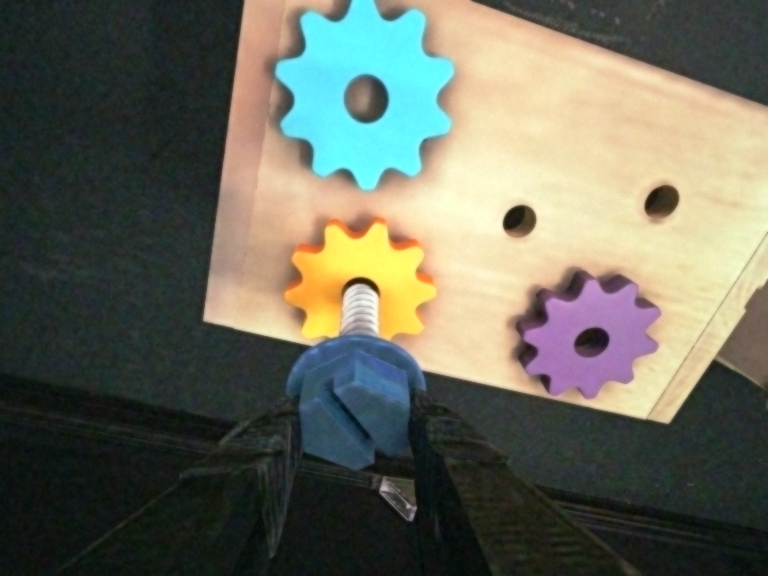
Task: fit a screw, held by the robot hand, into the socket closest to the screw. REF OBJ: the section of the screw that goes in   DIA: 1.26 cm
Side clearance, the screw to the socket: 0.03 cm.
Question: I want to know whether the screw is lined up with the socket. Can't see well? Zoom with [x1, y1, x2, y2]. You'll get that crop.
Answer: [300, 240, 460, 400]
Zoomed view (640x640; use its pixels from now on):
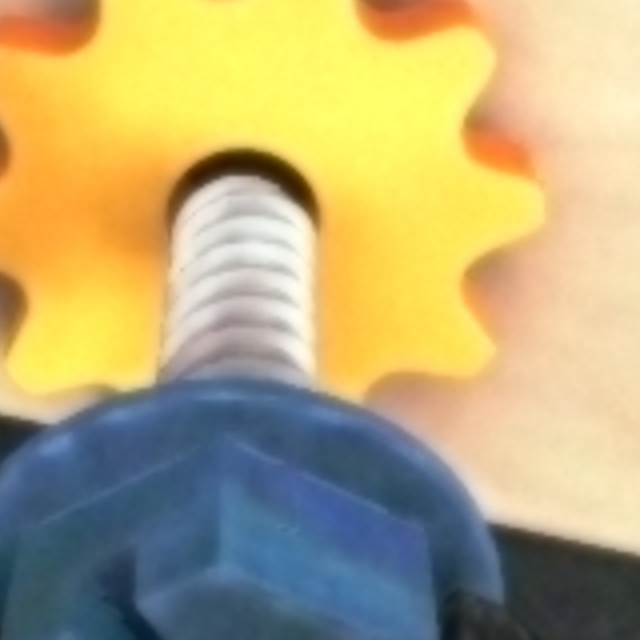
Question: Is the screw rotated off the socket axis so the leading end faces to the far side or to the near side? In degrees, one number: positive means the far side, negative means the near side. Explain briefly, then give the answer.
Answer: If it were straight, the screw would be seen about 24° from end-on
It's seen about 30° from end-on
Its tail end leans 30 - 24 = 6° to the far side, so its leading end points to the near side
Final answer: -6
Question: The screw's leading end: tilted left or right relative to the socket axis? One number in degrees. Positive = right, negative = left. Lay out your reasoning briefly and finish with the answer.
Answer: Leading end at (236, 229)
30 mm back along its center line: (226, 440)
If it were straight, that would be at (228, 405)
The difference has a component of 0.9 px left
At about 14.19 px/mm, that's 0.9 / 14.19 = 0.1 mm
Its tail end leans asin(0.1 / 30) = 0° that way
Final answer: 0
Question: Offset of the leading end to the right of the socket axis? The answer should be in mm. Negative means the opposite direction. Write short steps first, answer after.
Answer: Leading end at (236, 229), socket at (242, 220)
Gap along the axis ≈ 2.2 mm
Pushed straight in, it lands at (237, 219)
Its miss has a component of 5.3 px left
Scale that way ≈ 11.37 px/mm
Offset = 5.3 / 11.37 = 0.5 mm
Final answer: -0.5
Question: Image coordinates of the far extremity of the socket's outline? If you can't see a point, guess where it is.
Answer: (239, 289)
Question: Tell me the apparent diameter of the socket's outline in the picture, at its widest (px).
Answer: 152
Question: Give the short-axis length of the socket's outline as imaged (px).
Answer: 138
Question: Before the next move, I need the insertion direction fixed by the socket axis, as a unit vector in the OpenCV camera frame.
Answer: [-0.04, -0.39, 0.92]
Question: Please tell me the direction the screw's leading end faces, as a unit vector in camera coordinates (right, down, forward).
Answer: [-0.03, -0.48, 0.88]
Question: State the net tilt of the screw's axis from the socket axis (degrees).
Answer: 6
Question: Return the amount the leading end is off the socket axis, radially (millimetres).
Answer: 0.5
